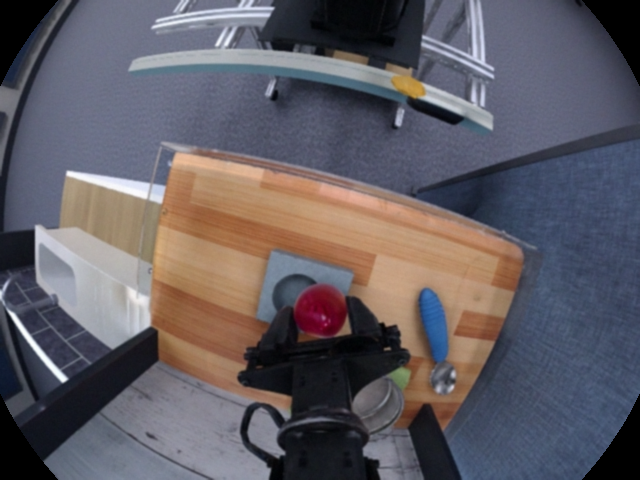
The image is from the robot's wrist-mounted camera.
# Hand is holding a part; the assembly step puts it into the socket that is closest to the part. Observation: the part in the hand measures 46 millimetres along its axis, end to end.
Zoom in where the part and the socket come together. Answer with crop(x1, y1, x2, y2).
crop(220, 210, 380, 370)
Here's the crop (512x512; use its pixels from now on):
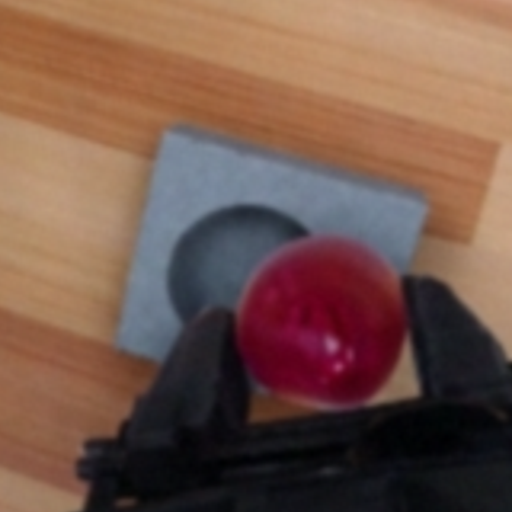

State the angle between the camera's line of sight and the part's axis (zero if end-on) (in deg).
15

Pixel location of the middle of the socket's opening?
(247, 283)

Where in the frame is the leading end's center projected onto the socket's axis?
(244, 290)

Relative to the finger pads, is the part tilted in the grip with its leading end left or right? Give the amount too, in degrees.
0°

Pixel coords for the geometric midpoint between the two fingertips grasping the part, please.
(323, 326)

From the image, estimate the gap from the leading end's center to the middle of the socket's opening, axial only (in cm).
0.55

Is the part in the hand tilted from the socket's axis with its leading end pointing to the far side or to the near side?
Far side

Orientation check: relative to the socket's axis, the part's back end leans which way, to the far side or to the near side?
Near side

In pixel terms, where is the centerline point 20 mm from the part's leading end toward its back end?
(321, 335)

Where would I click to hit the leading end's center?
(324, 313)

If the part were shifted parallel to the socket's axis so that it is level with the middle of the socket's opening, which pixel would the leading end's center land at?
(324, 305)

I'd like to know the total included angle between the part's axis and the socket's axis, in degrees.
6
